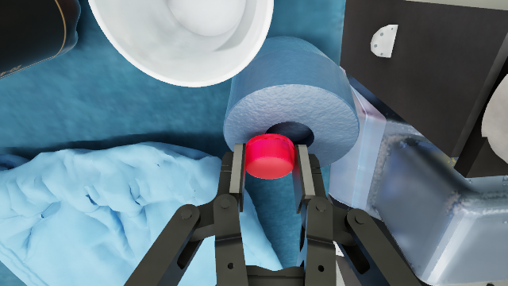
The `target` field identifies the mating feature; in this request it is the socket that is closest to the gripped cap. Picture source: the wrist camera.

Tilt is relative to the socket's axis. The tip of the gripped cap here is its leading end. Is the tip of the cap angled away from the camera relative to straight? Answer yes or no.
no

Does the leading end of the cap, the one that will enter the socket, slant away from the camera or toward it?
toward

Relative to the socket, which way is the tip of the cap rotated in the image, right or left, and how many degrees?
Left, 3 degrees

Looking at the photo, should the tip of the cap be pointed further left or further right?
It should be pointed further right.

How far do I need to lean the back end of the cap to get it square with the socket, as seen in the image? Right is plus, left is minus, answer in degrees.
-3°

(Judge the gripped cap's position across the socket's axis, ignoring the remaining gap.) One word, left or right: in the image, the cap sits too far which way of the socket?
left

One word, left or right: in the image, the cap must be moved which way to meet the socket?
right

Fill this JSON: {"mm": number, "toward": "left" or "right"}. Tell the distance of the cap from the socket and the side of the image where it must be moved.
{"mm": 12.6, "toward": "right"}
